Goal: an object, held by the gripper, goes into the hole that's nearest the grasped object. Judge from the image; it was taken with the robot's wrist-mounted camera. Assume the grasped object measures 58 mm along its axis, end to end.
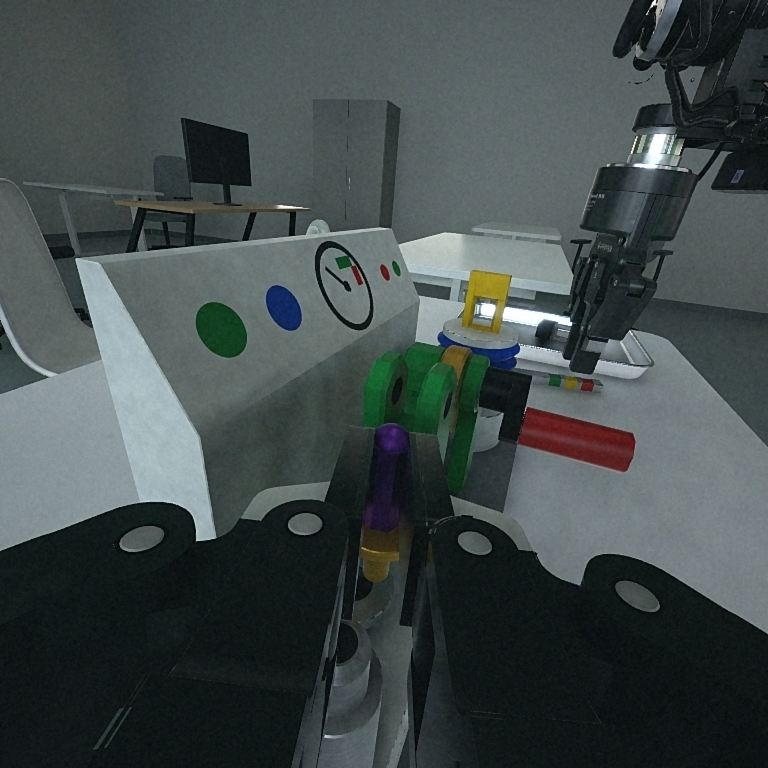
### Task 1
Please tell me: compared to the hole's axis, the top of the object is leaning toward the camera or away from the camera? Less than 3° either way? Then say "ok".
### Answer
toward
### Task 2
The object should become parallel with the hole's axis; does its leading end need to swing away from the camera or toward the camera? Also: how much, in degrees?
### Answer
toward, 4°
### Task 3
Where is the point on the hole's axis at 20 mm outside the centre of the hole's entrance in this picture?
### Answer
[356, 537]
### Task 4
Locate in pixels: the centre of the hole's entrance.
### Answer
[353, 582]
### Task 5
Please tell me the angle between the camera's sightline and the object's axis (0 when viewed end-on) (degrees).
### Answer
33°
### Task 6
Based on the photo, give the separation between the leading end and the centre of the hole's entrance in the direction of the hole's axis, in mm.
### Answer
4.3 mm
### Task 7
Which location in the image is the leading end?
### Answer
[374, 575]
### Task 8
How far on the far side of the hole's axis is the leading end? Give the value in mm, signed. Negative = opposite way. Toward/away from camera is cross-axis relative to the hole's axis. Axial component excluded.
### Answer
-0.2
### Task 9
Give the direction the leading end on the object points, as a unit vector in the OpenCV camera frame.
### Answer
[-0.08, 0.86, 0.51]
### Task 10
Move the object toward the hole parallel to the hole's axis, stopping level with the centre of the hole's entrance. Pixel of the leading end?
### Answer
[374, 584]
